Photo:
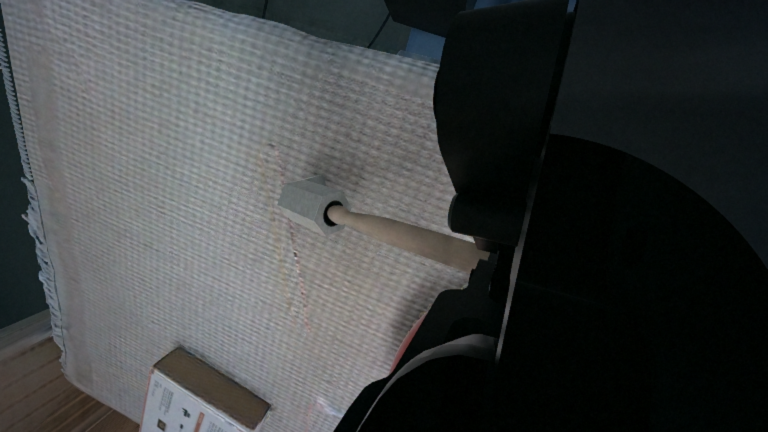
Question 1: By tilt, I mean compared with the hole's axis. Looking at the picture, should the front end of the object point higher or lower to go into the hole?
higher

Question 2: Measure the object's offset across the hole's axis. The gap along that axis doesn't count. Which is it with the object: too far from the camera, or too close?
Too close to the camera, 5.5 mm.

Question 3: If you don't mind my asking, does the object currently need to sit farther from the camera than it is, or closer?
farther
